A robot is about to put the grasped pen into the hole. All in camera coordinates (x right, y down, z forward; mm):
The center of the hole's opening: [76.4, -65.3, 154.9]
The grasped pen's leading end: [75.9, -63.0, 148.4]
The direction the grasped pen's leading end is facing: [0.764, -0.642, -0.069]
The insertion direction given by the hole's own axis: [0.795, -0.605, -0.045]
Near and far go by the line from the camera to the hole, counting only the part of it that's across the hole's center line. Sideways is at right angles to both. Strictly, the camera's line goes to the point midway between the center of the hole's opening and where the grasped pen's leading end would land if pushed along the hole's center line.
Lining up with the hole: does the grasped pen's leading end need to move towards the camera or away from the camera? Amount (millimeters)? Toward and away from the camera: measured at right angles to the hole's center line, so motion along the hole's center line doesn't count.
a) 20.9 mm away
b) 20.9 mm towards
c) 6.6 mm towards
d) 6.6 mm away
d

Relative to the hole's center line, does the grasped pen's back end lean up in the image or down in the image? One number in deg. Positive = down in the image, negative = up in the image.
2.8

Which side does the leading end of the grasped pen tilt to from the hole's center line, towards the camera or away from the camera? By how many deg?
1.3 degrees towards
